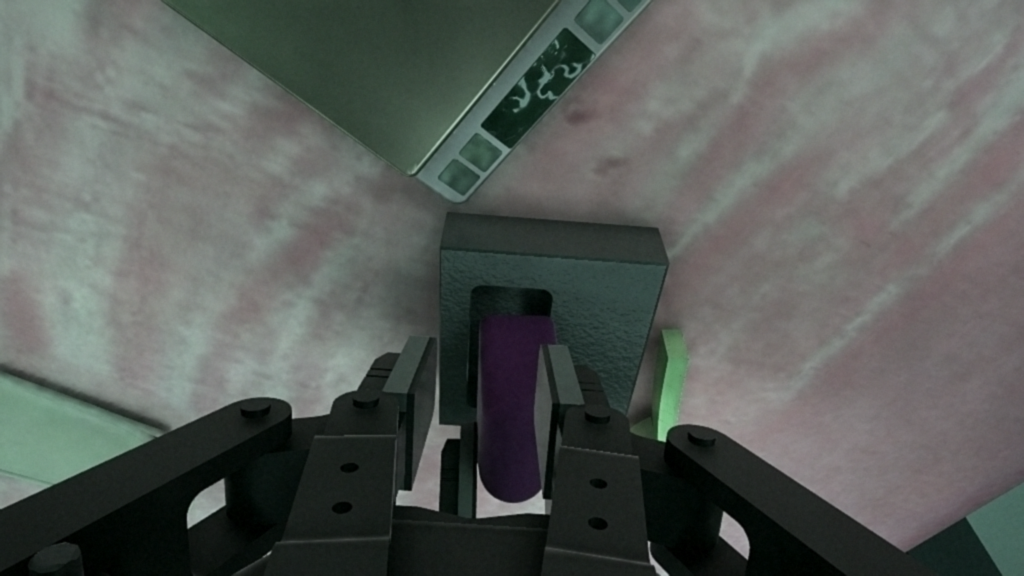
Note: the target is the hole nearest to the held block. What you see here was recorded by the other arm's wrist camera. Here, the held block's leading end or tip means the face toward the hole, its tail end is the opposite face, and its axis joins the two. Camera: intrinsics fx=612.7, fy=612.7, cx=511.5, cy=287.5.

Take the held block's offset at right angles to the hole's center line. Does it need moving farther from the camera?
No.
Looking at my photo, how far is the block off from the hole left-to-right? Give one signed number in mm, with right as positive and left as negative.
+3.0 mm
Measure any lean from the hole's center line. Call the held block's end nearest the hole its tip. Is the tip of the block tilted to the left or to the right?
The tip is tilted to the left.
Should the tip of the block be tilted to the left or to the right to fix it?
The tip should be tilted to the right.
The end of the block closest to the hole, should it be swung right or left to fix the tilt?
It should be swung right.
